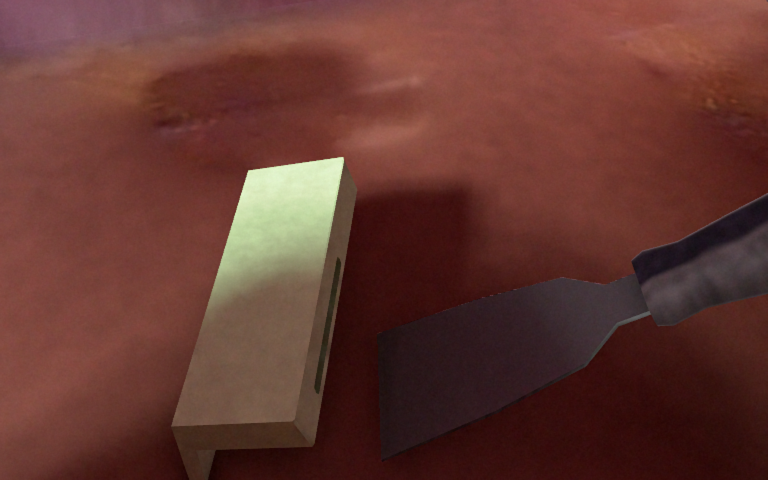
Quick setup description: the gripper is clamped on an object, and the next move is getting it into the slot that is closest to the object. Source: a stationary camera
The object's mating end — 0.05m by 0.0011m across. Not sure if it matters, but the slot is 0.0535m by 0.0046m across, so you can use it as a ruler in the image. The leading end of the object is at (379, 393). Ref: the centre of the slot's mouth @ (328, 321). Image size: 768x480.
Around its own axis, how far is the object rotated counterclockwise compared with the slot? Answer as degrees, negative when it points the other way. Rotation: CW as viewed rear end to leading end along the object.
-1

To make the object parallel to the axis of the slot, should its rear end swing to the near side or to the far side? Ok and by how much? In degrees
9 degrees to the far side

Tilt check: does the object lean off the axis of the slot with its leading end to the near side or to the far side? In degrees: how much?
9 degrees to the far side

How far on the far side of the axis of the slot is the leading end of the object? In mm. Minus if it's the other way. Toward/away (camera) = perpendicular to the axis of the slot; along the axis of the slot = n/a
7

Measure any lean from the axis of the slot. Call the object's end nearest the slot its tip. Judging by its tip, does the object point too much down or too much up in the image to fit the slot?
down

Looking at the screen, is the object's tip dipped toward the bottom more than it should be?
Yes

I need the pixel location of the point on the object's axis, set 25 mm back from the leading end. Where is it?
(445, 368)

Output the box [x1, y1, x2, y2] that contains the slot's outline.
[313, 254, 341, 396]

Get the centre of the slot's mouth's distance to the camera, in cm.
25.5 cm

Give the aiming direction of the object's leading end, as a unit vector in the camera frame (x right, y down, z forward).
[-0.85, 0.39, 0.36]

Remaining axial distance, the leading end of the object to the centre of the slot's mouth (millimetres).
14 mm

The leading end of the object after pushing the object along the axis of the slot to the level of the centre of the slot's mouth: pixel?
(339, 395)

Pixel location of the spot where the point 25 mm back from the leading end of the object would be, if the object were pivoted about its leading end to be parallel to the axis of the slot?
(453, 389)
